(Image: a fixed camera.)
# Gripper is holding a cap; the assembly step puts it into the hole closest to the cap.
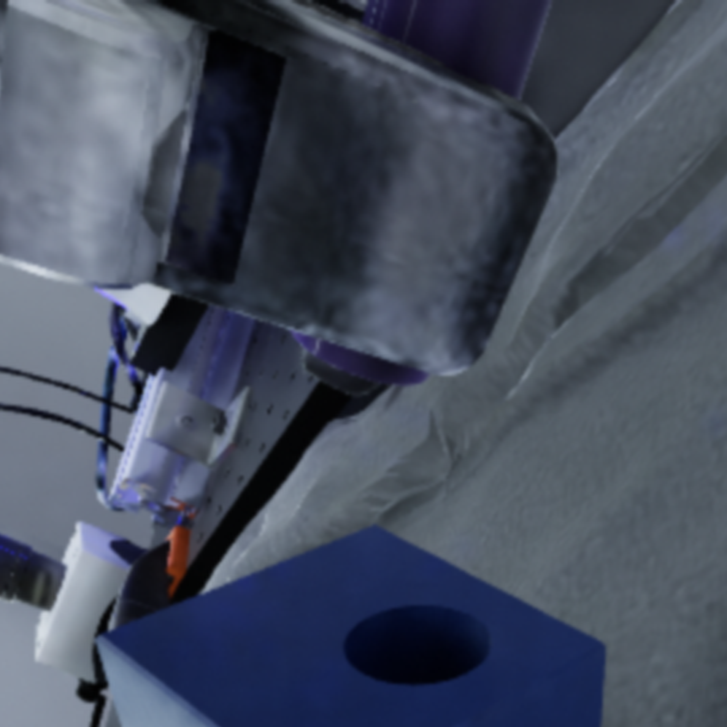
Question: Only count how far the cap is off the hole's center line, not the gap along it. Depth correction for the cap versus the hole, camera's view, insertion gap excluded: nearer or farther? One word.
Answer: nearer
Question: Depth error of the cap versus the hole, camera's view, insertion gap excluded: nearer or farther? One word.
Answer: farther
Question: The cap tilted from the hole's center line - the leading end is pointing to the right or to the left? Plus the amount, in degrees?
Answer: Left, 21 degrees
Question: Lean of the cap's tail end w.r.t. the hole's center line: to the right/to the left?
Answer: Right
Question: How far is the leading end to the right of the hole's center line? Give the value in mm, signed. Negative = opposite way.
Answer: -3.6
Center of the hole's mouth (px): (418, 643)
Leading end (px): (360, 350)
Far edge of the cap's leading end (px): (359, 325)
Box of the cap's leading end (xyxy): [287, 315, 428, 387]
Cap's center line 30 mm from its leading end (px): (457, 6)
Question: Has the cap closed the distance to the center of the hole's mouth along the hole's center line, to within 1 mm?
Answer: No
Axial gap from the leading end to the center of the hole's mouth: 31.0 mm
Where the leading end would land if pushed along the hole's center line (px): (384, 618)
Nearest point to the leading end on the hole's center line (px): (398, 369)
